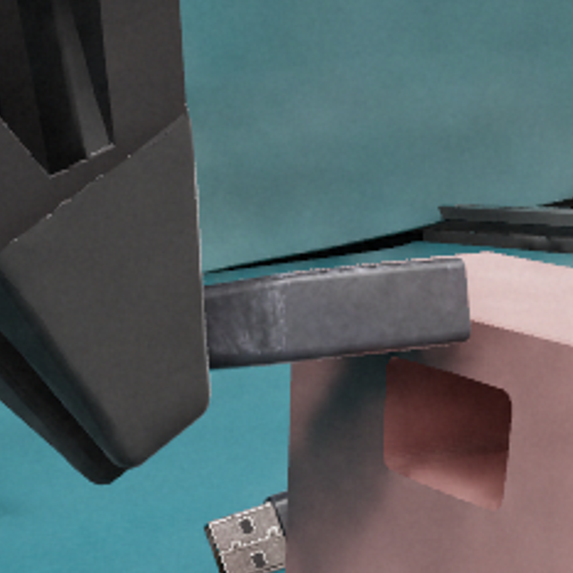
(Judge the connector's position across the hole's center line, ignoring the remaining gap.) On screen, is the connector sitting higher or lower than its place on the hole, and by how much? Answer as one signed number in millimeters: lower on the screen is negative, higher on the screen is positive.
+14 mm
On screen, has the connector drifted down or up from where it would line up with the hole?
Up
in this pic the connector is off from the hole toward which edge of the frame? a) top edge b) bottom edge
a
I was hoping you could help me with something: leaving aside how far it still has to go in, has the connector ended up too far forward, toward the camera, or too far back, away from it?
forward
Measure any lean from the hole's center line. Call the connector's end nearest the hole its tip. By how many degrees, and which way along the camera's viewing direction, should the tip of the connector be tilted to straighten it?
3° away from the camera
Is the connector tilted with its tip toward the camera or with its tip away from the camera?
It's tilted 3° with its tip toward the camera.
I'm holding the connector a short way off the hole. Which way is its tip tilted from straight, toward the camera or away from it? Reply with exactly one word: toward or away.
toward
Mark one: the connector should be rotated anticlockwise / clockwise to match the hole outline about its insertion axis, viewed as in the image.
clockwise
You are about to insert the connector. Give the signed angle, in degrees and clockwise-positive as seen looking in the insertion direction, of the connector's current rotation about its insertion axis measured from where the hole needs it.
-14°
